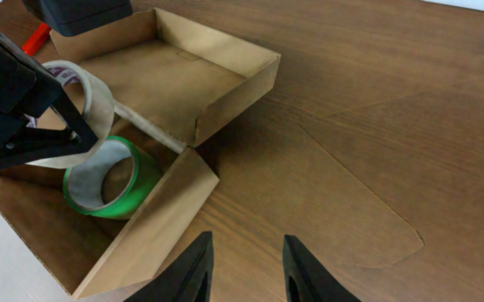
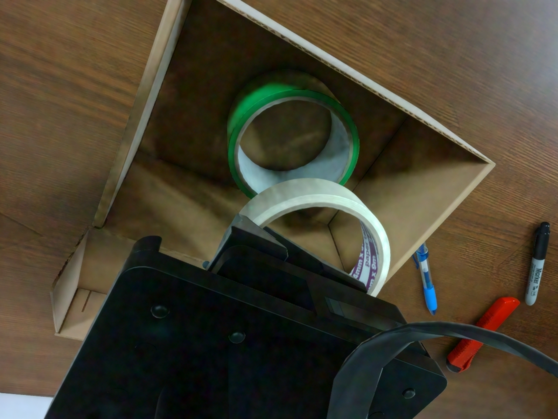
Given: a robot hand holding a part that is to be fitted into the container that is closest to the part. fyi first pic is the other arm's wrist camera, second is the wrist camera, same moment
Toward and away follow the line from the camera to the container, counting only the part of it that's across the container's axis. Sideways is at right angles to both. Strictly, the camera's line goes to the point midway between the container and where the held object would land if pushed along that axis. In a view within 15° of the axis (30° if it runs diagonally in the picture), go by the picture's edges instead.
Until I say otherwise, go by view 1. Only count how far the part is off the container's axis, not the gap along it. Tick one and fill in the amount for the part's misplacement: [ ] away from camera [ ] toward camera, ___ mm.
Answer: Away from camera, 12.6 mm

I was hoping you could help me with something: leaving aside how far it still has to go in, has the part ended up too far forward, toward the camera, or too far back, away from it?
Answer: back

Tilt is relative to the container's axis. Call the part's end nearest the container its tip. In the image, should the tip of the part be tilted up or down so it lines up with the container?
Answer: down

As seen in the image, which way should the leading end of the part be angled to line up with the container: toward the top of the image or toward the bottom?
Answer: bottom

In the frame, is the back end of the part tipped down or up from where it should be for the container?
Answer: down

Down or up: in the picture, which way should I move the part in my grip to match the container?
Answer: down

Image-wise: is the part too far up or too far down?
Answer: Too far up
